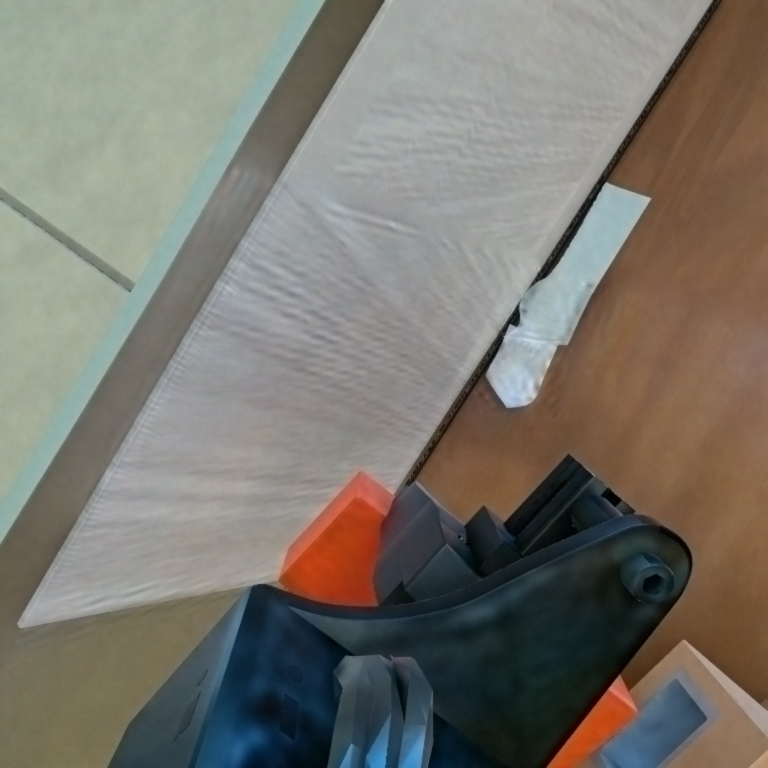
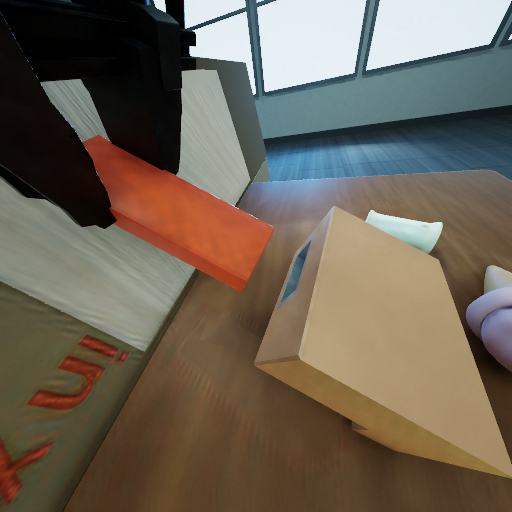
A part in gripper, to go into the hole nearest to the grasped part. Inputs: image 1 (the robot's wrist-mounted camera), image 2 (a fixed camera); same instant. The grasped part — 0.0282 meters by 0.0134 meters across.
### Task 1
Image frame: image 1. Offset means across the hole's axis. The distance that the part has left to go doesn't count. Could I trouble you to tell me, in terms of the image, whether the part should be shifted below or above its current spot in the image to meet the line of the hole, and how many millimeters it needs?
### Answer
Above, 7.9 mm
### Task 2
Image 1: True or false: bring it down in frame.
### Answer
False
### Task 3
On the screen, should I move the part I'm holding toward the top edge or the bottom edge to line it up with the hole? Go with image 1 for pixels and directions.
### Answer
top
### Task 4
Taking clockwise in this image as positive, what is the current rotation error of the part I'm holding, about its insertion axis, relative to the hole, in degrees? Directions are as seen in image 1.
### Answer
+6.6°
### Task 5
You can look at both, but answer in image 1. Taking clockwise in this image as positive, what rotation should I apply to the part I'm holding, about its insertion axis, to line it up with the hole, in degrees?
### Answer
-6.6°
